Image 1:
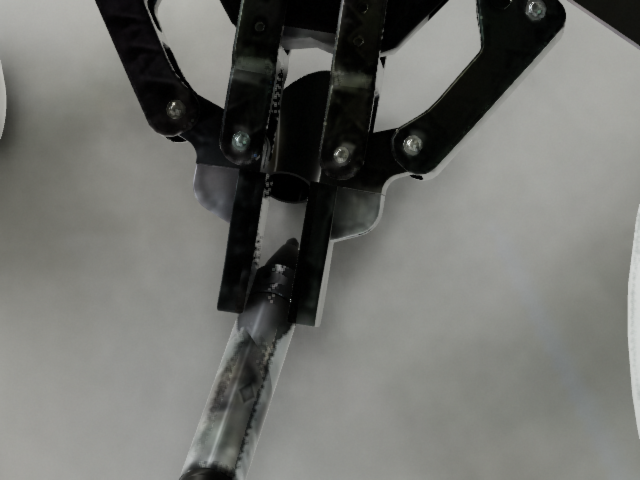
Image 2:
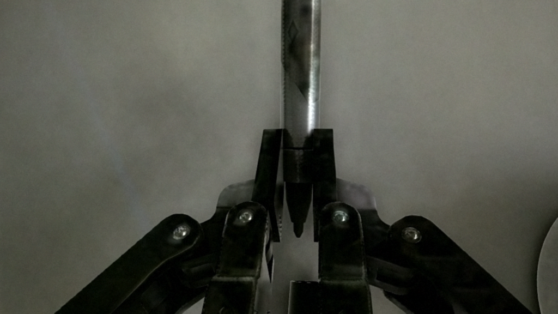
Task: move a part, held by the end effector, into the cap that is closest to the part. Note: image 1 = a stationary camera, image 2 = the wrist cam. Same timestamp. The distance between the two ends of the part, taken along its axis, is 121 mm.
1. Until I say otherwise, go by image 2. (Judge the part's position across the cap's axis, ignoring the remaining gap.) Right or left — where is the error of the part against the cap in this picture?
Left

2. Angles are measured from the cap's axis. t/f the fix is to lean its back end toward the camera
false

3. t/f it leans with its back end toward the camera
true

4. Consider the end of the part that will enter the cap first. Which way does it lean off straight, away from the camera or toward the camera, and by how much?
Away from the camera, 23°
